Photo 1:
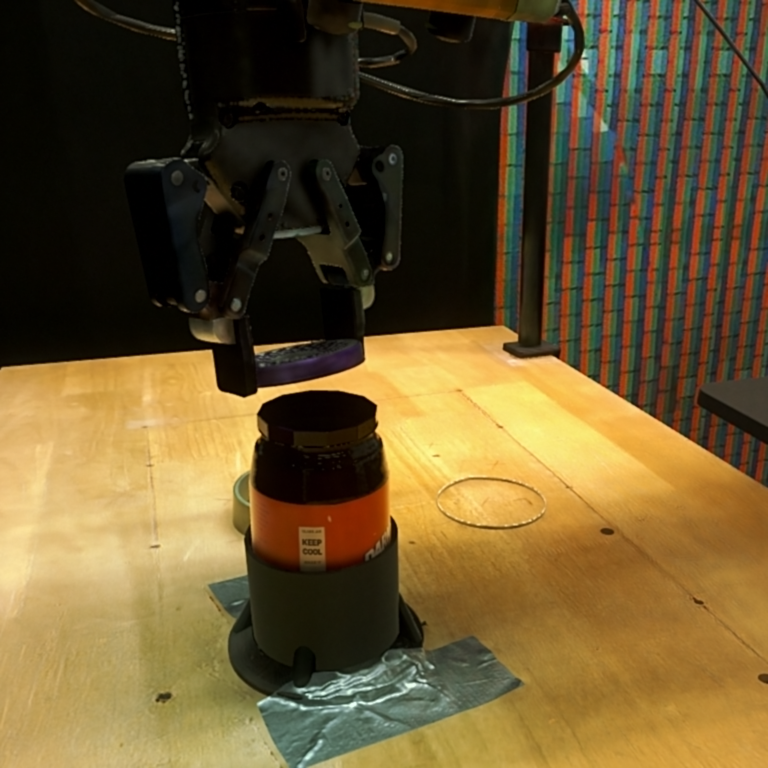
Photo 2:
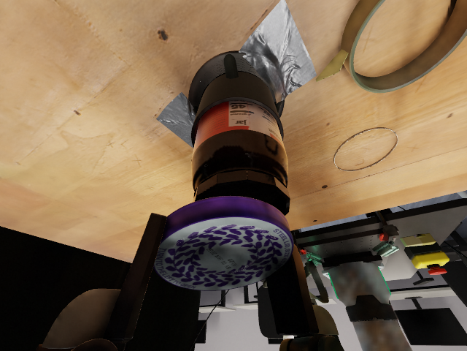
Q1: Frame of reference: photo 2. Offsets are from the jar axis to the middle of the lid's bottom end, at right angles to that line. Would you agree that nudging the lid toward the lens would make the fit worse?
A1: Yes
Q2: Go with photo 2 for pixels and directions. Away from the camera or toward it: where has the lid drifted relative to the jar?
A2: Toward it
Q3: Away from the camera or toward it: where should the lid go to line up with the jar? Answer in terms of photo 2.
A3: Away from it
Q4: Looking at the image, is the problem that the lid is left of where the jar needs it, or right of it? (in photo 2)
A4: It's left of it.
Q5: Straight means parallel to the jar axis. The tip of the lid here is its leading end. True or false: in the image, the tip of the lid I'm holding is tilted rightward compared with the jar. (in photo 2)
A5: False
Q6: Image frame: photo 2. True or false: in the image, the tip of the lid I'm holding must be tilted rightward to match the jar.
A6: True
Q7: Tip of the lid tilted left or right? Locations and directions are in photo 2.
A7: Left
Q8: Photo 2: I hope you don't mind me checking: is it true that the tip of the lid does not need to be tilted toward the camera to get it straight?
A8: No
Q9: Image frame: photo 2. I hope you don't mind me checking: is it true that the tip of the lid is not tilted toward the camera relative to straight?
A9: Yes
